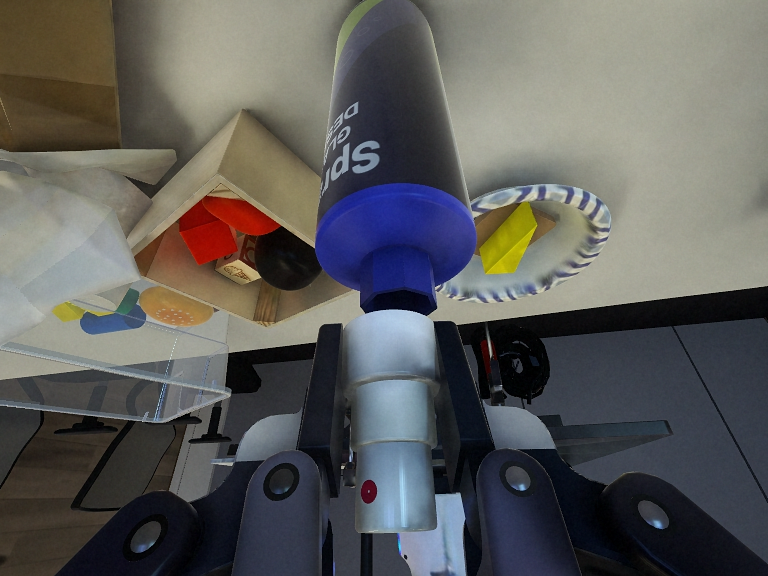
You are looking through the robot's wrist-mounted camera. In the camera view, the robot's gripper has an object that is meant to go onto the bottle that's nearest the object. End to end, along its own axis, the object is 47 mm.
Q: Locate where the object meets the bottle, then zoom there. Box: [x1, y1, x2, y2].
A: [190, 136, 630, 576]
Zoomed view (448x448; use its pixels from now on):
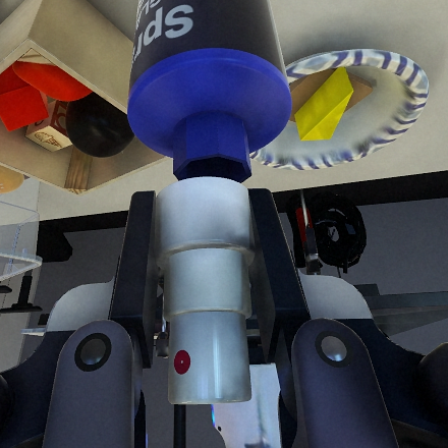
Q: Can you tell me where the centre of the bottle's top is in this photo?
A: [213, 174]
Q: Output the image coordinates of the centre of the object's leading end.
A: [203, 200]
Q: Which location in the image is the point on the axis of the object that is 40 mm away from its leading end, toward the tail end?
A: [211, 363]
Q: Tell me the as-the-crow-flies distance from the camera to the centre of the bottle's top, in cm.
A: 9.4 cm
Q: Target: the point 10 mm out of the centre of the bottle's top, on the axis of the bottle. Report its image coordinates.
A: [214, 207]
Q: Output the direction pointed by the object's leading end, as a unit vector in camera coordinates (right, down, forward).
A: [-0.03, -0.82, 0.57]
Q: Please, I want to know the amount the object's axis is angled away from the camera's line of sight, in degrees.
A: 63 degrees
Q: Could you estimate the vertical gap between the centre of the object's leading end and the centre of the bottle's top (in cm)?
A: 0.5 cm
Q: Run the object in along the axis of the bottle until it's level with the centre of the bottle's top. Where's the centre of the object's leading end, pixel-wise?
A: [202, 185]
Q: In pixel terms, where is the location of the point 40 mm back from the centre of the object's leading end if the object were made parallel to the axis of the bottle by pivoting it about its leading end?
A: [208, 363]
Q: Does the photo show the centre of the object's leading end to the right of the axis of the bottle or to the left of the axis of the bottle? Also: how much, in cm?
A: left, 0.3 cm
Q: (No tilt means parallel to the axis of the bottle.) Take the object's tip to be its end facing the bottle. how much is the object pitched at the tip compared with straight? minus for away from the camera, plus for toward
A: -2°
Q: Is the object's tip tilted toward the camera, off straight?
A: No.
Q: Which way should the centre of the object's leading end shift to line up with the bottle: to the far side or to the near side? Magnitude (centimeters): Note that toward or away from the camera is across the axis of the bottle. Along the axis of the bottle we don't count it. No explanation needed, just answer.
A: near side, 0.6 cm
